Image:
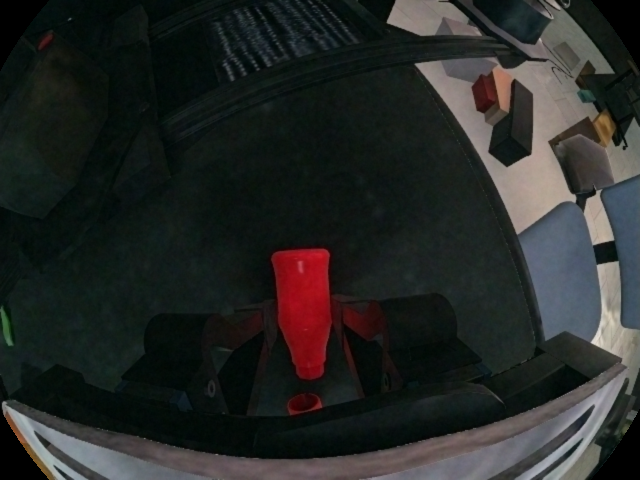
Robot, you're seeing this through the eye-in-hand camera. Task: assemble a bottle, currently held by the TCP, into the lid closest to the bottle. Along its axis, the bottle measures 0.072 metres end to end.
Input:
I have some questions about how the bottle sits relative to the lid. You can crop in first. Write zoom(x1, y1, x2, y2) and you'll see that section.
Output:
zoom(220, 270, 390, 440)
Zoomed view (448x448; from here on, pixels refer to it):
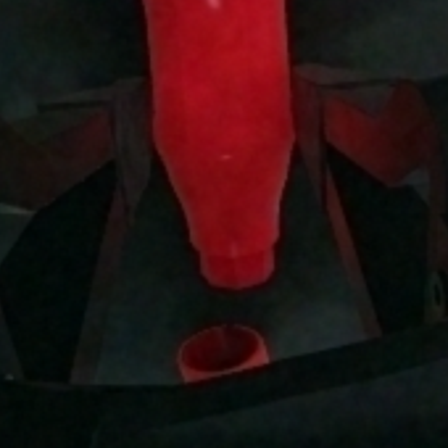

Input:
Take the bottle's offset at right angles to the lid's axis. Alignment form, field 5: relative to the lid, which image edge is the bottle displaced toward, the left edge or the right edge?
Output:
Right edge

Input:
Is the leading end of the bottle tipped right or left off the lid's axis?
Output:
Left
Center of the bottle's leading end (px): (237, 270)
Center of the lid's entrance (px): (219, 348)
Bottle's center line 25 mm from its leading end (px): (228, 170)
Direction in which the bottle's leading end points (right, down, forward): [0.07, 1.00, 0.01]
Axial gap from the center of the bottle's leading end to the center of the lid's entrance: 20.6 mm
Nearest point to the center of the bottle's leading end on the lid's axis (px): (198, 278)
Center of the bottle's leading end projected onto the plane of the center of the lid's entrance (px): (257, 341)
